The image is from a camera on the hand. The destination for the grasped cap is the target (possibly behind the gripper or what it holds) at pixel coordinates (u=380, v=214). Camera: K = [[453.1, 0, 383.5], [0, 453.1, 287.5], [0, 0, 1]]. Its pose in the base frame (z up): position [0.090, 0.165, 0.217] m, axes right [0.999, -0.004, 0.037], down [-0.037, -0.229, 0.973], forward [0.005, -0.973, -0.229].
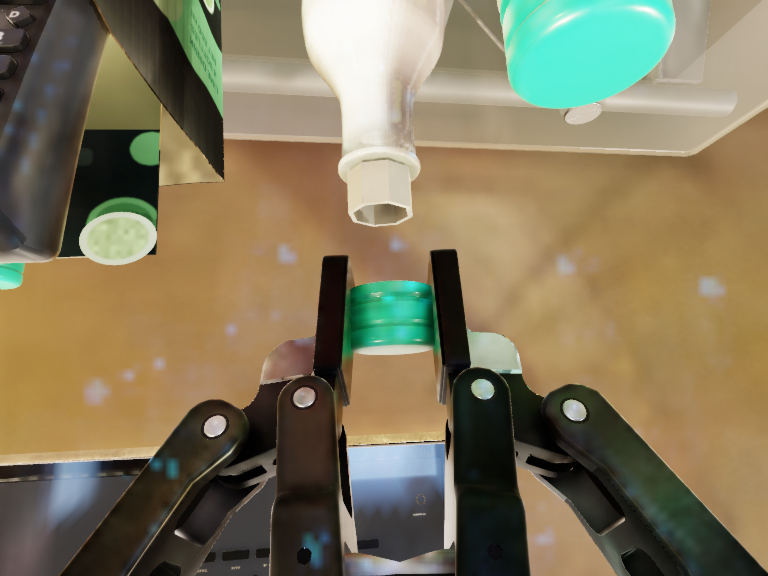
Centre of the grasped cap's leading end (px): [390, 292]
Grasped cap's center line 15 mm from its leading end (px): [393, 344]
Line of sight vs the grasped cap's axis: 76°
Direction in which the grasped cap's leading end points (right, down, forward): [-0.04, -0.97, 0.26]
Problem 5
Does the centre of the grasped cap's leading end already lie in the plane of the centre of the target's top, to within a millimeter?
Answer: No
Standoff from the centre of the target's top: 25.6 mm
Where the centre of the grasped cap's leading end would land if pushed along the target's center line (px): [387, 208]
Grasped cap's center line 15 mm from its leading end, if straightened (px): [393, 344]
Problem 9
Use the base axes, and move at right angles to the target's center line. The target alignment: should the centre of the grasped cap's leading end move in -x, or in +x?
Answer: -x
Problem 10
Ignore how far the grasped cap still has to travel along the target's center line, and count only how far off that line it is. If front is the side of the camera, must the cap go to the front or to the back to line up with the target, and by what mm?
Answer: To the back, 4.3 mm.
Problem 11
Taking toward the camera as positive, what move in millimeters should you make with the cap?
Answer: -4.3 mm
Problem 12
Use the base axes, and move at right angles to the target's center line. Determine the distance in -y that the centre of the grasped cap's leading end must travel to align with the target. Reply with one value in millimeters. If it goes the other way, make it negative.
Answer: 4.3
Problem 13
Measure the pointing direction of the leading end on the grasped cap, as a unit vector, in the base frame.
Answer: [0.00, -0.03, -1.00]
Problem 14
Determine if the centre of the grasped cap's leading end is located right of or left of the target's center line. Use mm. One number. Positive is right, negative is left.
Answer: 2.1
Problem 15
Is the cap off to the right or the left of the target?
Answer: It's off to the right.
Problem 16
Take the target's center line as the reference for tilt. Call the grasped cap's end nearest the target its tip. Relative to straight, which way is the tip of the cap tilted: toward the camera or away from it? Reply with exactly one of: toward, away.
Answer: away
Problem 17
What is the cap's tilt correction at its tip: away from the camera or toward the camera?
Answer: The tip needs 2° toward the camera.
